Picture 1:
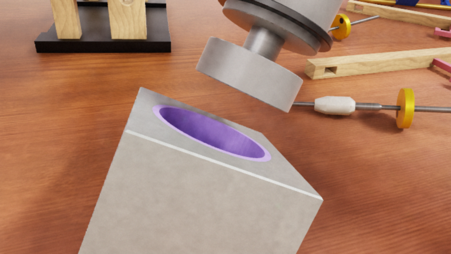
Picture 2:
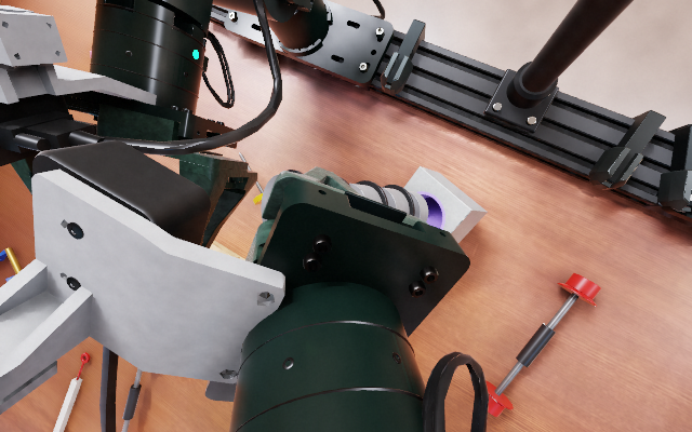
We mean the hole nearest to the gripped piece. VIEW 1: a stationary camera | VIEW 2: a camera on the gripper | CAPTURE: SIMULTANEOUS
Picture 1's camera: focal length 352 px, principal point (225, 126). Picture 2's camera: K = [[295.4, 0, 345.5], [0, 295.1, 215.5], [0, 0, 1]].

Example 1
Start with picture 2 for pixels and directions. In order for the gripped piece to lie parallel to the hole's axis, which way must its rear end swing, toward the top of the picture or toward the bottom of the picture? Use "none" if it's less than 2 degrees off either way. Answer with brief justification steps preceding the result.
Leading end at (409, 212)
10 mm back along its center line: (402, 212)
If it were straight, that would be at (403, 212)
The difference has a component of 0.2 px toward the bottom of the picture
At about 1.18 px/mm, that's 0.2 / 1.18 = 0.2 mm
Its rear end leans asin(0.2 / 10) = 1° that way, so its leading end points toward the top of the picture
=> none

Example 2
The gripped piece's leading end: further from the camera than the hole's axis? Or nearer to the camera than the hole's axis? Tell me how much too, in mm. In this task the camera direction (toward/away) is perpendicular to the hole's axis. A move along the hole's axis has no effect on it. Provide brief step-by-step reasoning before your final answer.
Picture 2: leading end at (409, 212), hole at (419, 217)
Picture 1: leading end at (241, 91), hole at (213, 131)
Let g be the gap along the axis, d the offset away from picture 2's camera, and s the offset downward in picture 2
s ≈ -4.0 mm
In picture 2 it looks 9.0 mm out along the axis: 0.46 g + 0.89 d + 0.01 s = 9.0
In picture 1 it looks 17.3 mm out along the axis: 0.98 g + 0.16 d + 0.13 s = 17.3
Solving: g = 18.0 mm, d = 0.8 mm
=> Further, 0.8 mm

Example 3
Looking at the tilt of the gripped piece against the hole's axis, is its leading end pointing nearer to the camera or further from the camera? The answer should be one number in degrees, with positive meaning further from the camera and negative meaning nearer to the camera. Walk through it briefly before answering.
If it were straight, the gripped piece would be seen about 29° from end-on
It's seen about 34° from end-on
Its rear end leans 34 - 29 = 5° further from the camera, so its leading end points nearer to the camera
=> -5

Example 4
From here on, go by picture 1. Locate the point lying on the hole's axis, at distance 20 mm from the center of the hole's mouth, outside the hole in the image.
(234, 82)

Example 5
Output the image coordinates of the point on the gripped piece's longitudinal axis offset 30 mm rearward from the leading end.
(277, 14)

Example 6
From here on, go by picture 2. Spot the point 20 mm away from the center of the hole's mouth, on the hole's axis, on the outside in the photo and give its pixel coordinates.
(409, 217)

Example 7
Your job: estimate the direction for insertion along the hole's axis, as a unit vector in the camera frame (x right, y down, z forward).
[0.66, 0.03, 0.75]

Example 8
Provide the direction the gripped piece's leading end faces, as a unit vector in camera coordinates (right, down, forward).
[0.71, 0.01, 0.70]

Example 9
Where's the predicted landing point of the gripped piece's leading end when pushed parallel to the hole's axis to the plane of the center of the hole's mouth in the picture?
(419, 213)

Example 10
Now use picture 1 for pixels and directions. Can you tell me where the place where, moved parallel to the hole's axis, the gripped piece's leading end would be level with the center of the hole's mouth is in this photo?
(221, 135)
